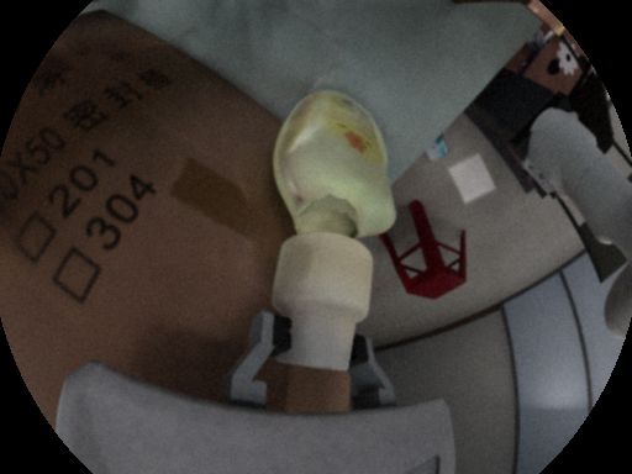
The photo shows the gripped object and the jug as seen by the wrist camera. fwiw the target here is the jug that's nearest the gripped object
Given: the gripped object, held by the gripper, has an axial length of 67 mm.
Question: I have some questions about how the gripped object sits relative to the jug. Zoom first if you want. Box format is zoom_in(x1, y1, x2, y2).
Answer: zoom_in(140, 90, 490, 440)
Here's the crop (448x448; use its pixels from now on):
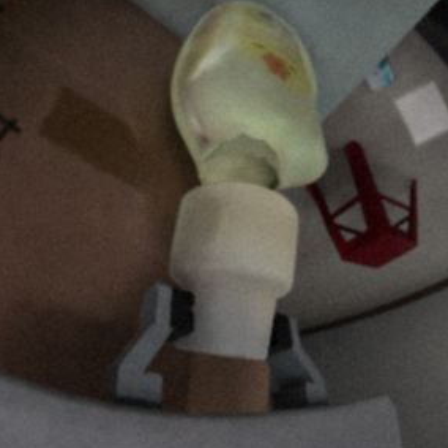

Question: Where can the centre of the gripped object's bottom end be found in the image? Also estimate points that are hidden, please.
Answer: (239, 213)

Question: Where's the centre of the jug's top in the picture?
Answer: (240, 180)

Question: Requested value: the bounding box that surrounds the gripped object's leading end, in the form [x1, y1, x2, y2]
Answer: [181, 179, 297, 238]

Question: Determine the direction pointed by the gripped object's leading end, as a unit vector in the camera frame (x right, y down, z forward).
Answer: [0.14, -0.83, 0.55]

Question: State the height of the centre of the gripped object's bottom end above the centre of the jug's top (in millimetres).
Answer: 37.7

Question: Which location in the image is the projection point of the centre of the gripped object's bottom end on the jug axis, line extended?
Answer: (236, 233)

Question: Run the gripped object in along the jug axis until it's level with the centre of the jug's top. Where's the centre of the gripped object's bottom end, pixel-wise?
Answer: (242, 159)

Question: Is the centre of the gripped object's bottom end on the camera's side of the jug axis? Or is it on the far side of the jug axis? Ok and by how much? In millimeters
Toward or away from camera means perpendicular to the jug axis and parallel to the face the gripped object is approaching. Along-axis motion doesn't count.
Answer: 18.8 mm to the camera's side

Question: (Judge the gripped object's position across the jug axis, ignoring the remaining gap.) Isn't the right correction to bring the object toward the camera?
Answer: No

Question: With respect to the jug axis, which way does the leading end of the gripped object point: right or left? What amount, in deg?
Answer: 3° right

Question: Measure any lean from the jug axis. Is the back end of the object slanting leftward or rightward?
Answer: It slants leftward.

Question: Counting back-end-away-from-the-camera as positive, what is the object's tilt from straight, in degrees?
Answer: 6 degrees

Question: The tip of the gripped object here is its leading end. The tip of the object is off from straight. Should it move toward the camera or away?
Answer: away
